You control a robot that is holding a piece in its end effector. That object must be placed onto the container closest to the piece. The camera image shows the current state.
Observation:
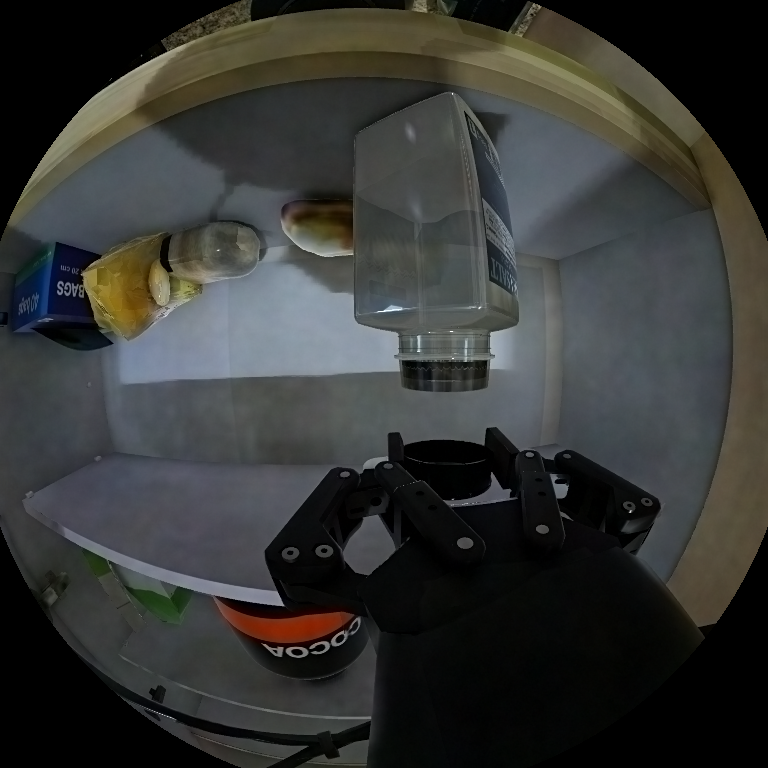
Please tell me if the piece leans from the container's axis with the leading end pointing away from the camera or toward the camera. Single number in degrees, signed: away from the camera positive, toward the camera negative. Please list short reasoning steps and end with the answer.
Leading end at [446, 450]
10 mm back along its center line: [445, 466]
If it were straight, that would be at [445, 466]
The difference has a component of 0.7 px toward the camera
At about 0.7 px/mm, that's 0.7 / 0.7 = 1.0 mm
Its back end leans asin(1.0 / 10) = 6° that way, so its leading end points away from the camera
=> 6

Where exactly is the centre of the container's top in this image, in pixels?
[444, 385]

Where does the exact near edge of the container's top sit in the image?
[444, 392]

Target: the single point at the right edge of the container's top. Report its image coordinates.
[488, 385]

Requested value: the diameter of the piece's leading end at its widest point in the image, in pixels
96 px

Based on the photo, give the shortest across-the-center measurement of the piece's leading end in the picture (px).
26 px

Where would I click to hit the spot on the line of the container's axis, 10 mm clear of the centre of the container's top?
[444, 402]

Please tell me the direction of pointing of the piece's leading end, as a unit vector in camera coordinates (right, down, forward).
[0.00, -1.00, -0.04]

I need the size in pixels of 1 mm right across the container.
1.8

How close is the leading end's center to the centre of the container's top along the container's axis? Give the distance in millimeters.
36.7 mm

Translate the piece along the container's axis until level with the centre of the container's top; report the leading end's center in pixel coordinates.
[448, 386]
